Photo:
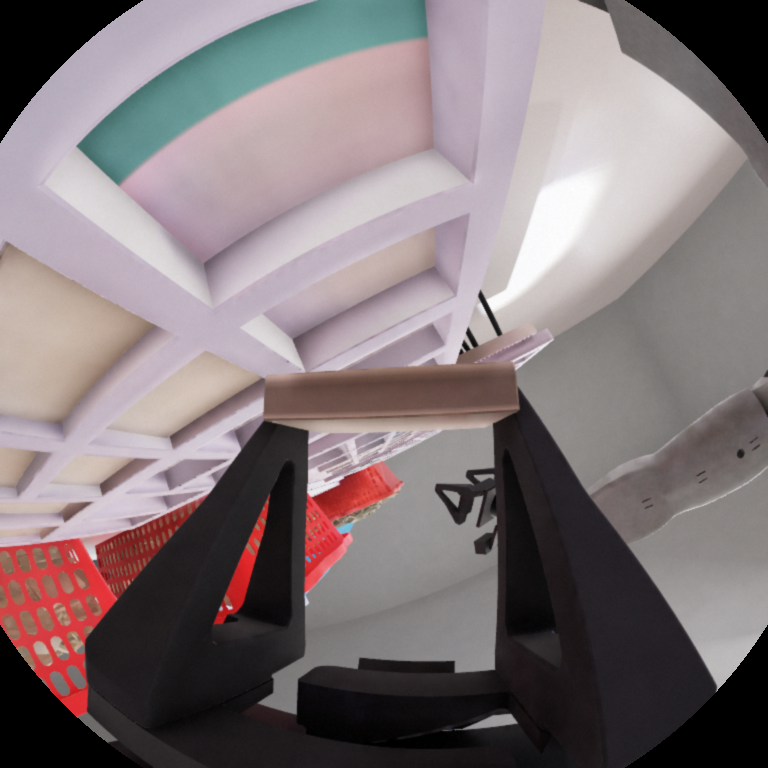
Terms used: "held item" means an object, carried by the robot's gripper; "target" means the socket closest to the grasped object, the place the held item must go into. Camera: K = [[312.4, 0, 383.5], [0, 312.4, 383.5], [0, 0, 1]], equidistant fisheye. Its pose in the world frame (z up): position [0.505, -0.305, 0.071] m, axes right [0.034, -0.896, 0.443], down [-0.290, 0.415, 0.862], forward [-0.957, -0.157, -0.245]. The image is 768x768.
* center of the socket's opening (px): (369, 305)
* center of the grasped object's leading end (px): (393, 387)
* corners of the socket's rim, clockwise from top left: (237, 328), (467, 212), (455, 295), (305, 373)
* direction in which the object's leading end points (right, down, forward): [-0.02, -0.97, 0.22]
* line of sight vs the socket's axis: 62 degrees
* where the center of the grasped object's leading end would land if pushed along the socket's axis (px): (358, 318)

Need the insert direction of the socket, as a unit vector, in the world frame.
[0.00, 0.00, -1.00]

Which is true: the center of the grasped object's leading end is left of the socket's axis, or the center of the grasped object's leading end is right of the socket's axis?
left

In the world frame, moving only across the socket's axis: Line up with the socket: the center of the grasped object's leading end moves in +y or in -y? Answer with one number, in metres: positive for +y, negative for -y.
-0.004

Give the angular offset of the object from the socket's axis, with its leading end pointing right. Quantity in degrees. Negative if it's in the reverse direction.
25

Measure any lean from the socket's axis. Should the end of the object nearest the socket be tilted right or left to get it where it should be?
left

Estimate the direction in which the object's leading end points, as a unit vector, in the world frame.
[0.07, -0.42, -0.90]

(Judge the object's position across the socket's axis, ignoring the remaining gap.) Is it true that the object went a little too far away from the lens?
Yes

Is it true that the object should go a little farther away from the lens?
No

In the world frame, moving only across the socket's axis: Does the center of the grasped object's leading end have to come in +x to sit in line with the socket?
yes
